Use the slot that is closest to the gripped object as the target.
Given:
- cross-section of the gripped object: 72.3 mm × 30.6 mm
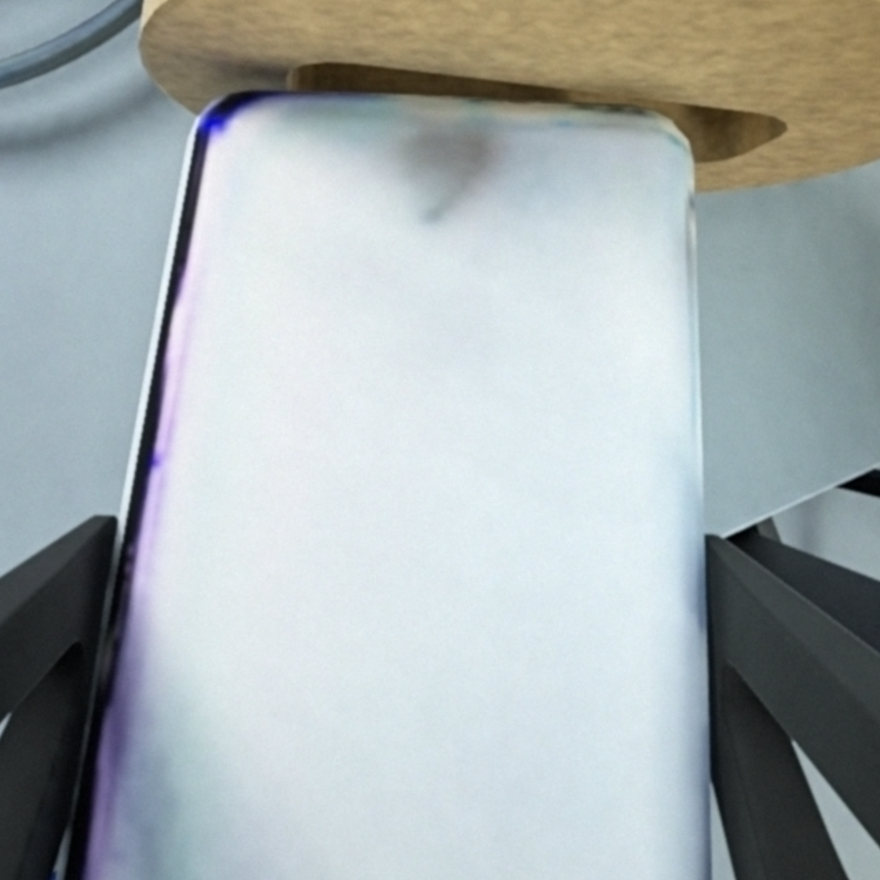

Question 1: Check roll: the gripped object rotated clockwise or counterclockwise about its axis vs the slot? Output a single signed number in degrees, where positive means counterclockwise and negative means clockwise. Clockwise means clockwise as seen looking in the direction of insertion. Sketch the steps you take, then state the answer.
Across its leading end, its midline runs from [240, 114] to [652, 129]
Matched to the slot, that would run from [234, 96] to [641, 147]
So it's rolled about 11° counterclockwise
Final answer: 11
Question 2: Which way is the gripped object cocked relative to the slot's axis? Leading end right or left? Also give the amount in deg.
left, 1 deg
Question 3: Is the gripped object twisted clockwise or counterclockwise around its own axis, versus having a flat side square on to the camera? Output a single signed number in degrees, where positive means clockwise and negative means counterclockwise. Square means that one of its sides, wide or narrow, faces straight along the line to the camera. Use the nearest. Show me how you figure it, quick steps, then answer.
Across its leading end, its midline runs from [240, 114] to [652, 129]
Square to the camera, that would run from [237, 107] to [648, 136]
So it's rolled about 4° counterclockwise
Final answer: -4
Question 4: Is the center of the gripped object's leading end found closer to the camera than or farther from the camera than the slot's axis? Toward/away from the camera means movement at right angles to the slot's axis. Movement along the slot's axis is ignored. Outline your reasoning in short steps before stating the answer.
Leading end at [441, 122], slot at [529, 119]
Gap along the axis ≈ 2.3 mm
Pushed straight in, it lands at [443, 107]
Its miss has a component of 6.6 px closer to the camera
Scale that way ≈ 1.86 px/mm
Offset = 6.6 / 1.86 = 3.5 mm
Final answer: closer
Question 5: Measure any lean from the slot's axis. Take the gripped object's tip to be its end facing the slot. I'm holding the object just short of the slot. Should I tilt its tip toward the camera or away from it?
Toward the camera.
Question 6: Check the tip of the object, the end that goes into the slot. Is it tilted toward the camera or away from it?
Away from it
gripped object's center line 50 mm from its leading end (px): [416, 454]
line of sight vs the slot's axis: 74 deg
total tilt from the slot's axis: 12 deg
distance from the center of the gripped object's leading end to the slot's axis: 14.0 mm
